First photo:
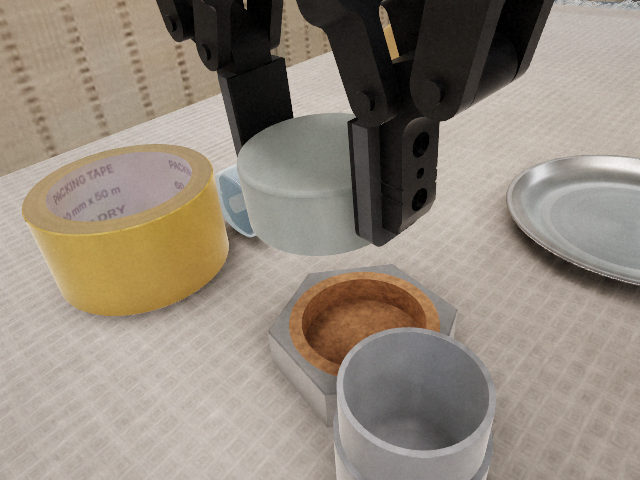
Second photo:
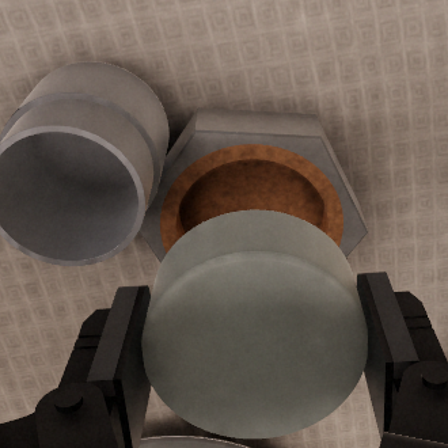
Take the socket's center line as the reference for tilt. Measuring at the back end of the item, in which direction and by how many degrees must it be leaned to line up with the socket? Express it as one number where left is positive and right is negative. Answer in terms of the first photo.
-3°
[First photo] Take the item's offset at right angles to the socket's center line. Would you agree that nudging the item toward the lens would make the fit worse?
Yes
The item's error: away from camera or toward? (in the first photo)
Toward the camera.
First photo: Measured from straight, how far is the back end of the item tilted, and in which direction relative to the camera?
3°, toward the camera
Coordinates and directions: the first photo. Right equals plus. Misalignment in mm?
-12.4 mm
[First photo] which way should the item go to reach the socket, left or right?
right
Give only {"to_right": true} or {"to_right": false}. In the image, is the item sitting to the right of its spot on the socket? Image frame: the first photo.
{"to_right": false}
